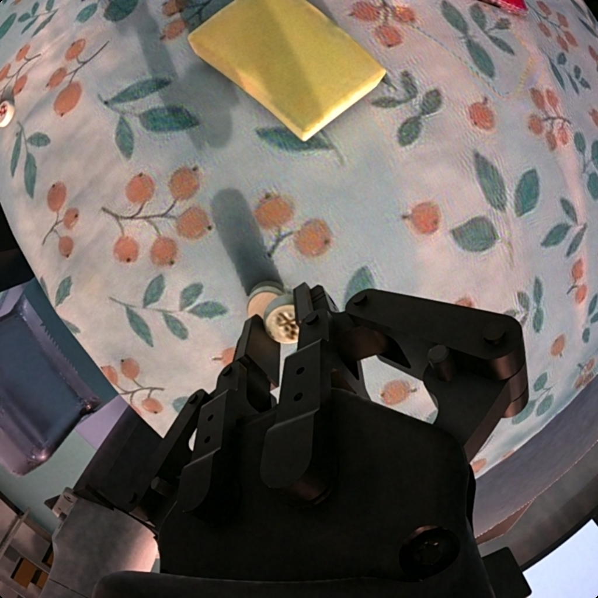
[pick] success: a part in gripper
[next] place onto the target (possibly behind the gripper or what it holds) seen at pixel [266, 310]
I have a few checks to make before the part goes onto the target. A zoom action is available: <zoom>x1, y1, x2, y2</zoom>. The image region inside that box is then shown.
<zoom>210, 230, 350, 370</zoom>
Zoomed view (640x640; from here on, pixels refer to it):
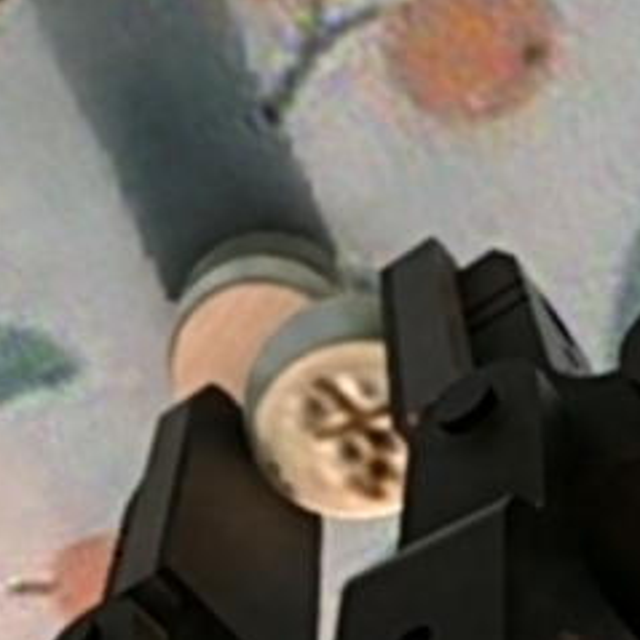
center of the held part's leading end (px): (353, 385)
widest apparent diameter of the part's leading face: 210 px
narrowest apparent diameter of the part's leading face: 180 px
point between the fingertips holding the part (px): (349, 416)
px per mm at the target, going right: 7.9
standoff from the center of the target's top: 16.1 mm
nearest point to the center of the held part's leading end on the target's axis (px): (250, 411)
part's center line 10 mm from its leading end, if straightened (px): (353, 416)
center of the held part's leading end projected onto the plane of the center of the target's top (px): (353, 341)

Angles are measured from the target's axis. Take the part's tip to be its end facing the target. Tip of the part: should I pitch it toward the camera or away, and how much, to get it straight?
Away, 10°

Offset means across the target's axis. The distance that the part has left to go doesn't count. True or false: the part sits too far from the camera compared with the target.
False

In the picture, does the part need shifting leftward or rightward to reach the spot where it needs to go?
It needs shifting leftward.
